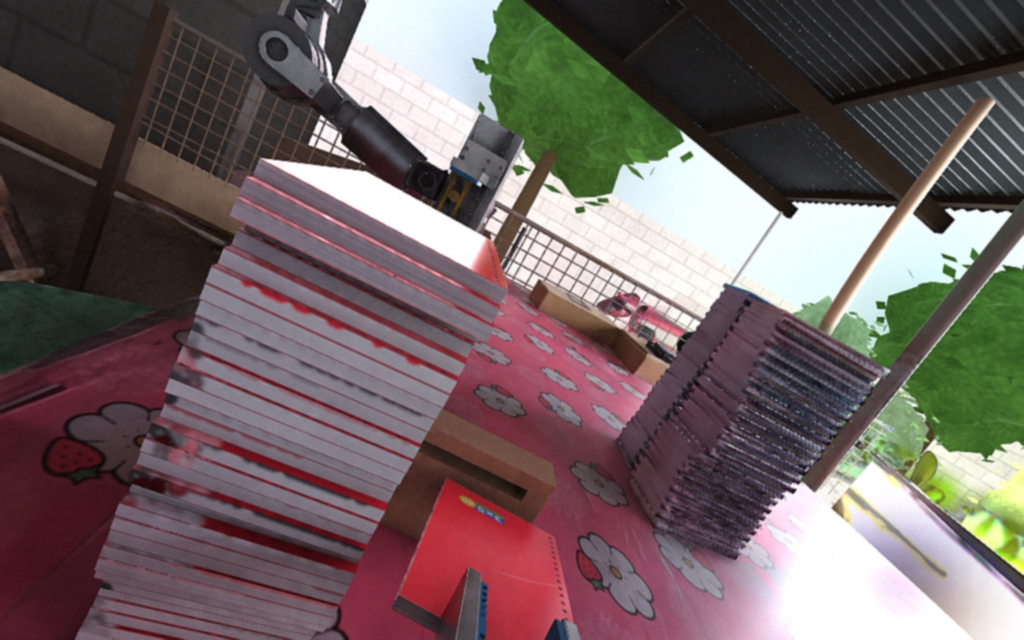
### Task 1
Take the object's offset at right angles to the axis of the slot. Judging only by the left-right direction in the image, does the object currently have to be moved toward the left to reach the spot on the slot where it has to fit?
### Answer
Yes
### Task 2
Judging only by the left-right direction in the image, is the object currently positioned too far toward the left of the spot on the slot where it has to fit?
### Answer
No
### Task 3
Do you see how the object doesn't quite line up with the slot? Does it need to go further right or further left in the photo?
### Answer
It needs to go further left.
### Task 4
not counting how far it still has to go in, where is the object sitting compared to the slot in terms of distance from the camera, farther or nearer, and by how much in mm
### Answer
farther, 17 mm
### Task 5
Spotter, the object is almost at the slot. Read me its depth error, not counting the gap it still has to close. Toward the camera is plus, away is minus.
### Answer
-17 mm
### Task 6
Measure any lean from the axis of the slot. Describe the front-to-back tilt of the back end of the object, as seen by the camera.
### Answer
Leaning toward the camera
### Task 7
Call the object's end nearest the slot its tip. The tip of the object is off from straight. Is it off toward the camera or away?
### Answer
away
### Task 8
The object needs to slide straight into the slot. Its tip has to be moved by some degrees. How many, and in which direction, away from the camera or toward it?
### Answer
15 degrees, toward the camera.
